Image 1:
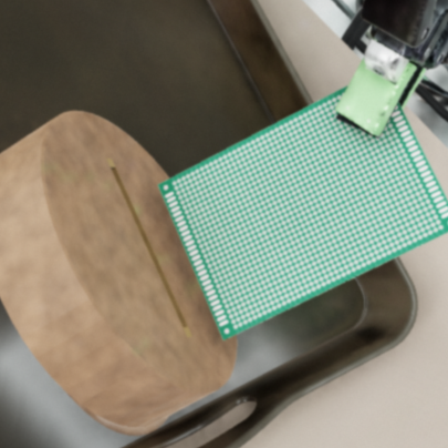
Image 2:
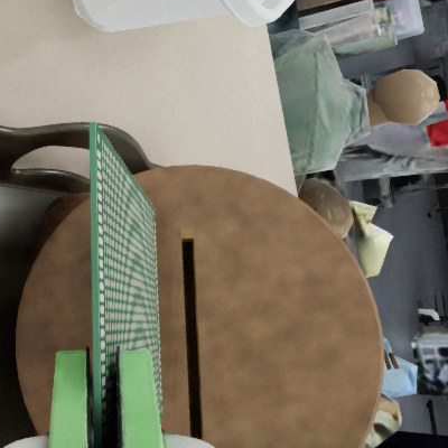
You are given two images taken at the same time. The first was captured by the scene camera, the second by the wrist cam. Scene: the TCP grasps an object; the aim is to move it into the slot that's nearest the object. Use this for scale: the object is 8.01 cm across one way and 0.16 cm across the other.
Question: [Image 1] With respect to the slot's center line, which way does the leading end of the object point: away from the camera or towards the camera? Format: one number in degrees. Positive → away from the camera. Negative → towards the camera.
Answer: -4.8

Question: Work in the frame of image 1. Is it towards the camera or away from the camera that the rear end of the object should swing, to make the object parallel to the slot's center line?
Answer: towards

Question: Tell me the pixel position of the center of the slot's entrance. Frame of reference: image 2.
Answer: [192, 342]

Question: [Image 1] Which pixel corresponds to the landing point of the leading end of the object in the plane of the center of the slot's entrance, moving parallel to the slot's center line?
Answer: [173, 270]

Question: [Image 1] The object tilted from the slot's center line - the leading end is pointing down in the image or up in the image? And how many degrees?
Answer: up, 3.3 degrees

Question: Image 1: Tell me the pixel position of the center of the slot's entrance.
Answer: [148, 245]

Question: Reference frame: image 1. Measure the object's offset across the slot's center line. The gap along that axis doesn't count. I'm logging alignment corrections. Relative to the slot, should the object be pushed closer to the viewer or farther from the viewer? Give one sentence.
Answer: It should be pushed closer to the viewer.

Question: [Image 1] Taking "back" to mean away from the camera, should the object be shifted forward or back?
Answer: forward

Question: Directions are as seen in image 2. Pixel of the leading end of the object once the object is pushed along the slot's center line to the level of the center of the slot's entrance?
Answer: [157, 308]

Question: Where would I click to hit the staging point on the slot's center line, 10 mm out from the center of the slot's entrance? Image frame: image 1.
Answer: [165, 235]

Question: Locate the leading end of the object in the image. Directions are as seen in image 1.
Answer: [190, 261]

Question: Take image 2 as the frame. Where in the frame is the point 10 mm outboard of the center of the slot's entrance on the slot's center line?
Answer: [193, 344]

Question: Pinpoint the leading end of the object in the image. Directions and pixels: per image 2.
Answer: [156, 308]

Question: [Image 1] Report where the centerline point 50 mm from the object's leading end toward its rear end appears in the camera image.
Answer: [283, 214]

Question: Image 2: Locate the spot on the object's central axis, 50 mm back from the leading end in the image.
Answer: [139, 305]

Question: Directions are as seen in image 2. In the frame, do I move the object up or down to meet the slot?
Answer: down
